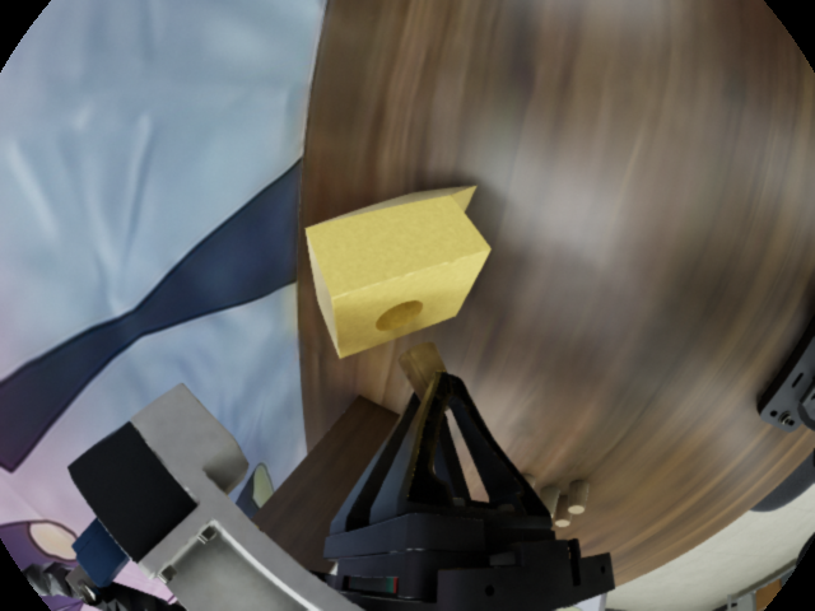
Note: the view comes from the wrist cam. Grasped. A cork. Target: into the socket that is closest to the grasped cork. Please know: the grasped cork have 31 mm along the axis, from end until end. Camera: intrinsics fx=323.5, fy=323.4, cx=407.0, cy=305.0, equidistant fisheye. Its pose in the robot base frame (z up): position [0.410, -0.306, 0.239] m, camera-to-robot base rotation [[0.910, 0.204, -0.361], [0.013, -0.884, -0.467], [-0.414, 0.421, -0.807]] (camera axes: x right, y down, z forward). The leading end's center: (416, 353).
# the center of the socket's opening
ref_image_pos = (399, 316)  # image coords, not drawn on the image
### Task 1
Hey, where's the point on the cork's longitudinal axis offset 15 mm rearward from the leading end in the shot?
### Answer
(429, 379)
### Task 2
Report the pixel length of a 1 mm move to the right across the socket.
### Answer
2.2
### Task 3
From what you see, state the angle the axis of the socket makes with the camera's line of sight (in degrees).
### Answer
67 degrees
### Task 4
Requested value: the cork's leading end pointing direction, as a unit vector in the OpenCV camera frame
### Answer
[-0.41, -0.77, 0.48]
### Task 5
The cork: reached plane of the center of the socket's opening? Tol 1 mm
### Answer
No
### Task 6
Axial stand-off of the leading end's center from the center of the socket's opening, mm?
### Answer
14 mm
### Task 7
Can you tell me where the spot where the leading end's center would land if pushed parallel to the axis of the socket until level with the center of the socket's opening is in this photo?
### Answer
(404, 330)
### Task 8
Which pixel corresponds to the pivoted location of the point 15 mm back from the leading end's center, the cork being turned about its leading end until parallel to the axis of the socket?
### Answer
(430, 380)
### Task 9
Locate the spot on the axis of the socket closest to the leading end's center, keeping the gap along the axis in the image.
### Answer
(412, 341)
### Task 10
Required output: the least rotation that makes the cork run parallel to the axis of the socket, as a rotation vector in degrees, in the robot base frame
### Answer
[3, 2, -3]
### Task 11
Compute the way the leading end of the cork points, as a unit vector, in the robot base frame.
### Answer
[-0.71, 0.45, -0.54]
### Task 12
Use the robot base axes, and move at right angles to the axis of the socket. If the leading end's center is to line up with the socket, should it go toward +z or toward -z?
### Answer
+z
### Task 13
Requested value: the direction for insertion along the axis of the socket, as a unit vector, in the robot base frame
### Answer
[-0.70, 0.51, -0.50]
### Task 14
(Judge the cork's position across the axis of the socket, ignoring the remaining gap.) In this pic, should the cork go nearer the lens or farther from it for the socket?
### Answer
Nearer
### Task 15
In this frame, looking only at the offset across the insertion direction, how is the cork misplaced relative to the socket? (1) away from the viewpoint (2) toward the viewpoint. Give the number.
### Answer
1
